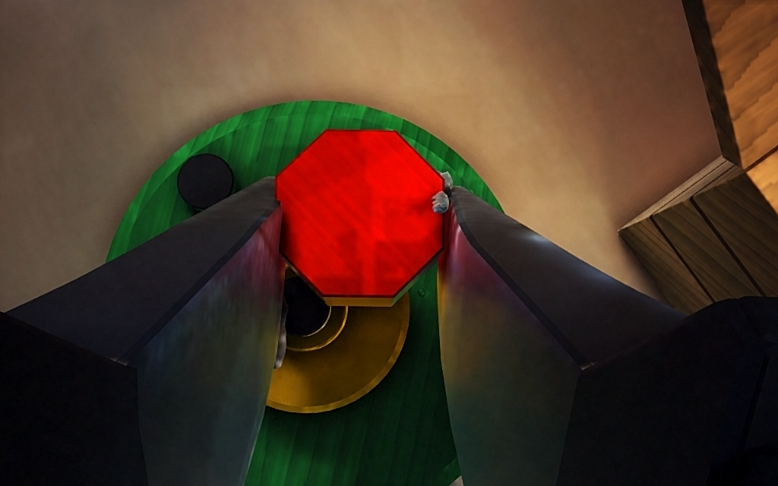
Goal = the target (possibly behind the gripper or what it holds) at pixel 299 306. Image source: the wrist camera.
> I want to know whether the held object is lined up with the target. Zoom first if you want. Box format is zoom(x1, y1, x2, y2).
zoom(230, 50, 540, 360)
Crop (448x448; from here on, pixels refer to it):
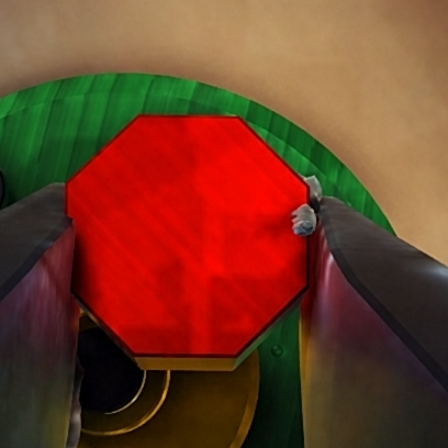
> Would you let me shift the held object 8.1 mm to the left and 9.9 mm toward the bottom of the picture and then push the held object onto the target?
Not yet. Swing the held object's rear end 2.2° toward the bottom of the picture, pivoting on its leading end. Then make that move, and guide it straight on.
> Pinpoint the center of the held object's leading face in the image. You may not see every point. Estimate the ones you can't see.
(188, 262)
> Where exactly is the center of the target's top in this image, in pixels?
(99, 370)
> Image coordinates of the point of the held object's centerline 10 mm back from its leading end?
(187, 244)
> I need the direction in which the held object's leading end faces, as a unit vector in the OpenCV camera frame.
[-0.02, 0.14, 0.99]
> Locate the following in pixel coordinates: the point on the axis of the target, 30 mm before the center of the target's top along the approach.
(60, 355)
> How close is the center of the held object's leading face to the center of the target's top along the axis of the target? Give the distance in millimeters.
Hard to tell from nearly end-on: roughly 0 to 3 mm. A side view would help.
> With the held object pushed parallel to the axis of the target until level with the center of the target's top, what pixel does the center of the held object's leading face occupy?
(188, 263)
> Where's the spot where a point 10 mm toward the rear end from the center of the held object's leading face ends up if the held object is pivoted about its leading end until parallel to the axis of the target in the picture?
(185, 248)
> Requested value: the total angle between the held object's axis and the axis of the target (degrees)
2.4
